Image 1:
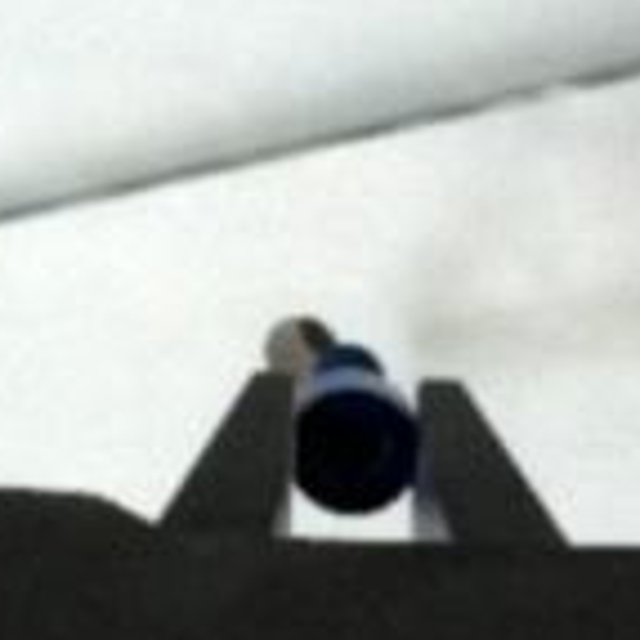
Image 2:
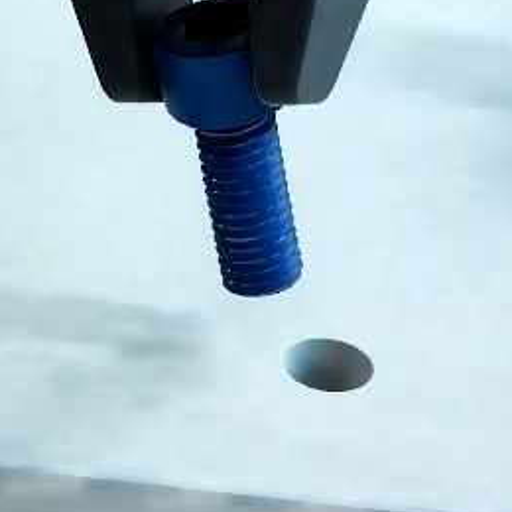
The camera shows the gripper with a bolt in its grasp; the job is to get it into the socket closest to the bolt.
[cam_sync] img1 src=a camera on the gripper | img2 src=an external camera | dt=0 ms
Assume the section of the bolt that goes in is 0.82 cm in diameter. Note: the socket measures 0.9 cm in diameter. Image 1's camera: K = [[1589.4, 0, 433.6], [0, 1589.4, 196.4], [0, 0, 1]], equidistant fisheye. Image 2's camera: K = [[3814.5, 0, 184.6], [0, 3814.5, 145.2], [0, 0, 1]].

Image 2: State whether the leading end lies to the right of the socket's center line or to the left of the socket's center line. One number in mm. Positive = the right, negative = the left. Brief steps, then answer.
Leading end at x=263, y=278, socket at x=327, y=364
Gap along the axis ≈ 7.8 mm
Pushed straight in, it lands at x=254, y=343
Its miss has a component of 75.6 px to the left
Scale that way ≈ 10.02 px/mm
Offset = 75.6 / 10.02 = 7.5 mm
Answer: -7.5
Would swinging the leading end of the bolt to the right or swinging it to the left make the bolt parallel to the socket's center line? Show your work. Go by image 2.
Leading end at x=263, y=278
20 mm back along its center line: x=231, y=103
If it were straight, that would be at x=288, y=107
The difference has a component of 56.6 px to the left
At about 10.37 px/mm, that's 56.6 / 10.37 = 5.5 mm
Its rear end leans asin(5.5 / 20) = 16° that way, so its leading end points to the right
Answer: left
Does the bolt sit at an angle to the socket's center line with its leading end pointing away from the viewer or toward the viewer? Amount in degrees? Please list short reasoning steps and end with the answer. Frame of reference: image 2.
If it were straight, the bolt would be seen about 57° from end-on
It's seen about 59° from end-on
Its rear end leans 59 - 57 = 2° away from the viewer, so its leading end points toward the viewer
Answer: toward, 2°
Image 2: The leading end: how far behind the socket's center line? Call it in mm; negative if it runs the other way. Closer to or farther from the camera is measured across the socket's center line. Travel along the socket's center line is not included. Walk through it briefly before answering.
Image 2: leading end at x=263, y=278, socket at x=327, y=364
Image 1: leading end at x=347, y=378, socket at x=301, y=354
Let g be the gap along the axis, d the offset away from image 2's camera, and s the offset to the right in image 2
s ≈ -7.5 mm
In image 2 it looks 7.3 mm out along the axis: 0.82 g + 0.57 d + 0.01 s = 7.3
In image 1 it looks 5.4 mm across the axis (down is positive): 0.85 d - 0.52 s = 5.4
Solving: g = 7.8 mm, d = 1.8 mm
Answer: 1.8
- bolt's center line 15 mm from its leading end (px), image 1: x=349, y=414
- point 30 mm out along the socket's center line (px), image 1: x=213, y=428
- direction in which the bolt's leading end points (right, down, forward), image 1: [-0.06, -0.13, 0.99]
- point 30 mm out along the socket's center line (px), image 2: x=367, y=108
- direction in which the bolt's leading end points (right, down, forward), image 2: [0.16, 0.86, 0.48]
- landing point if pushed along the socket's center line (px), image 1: x=365, y=361
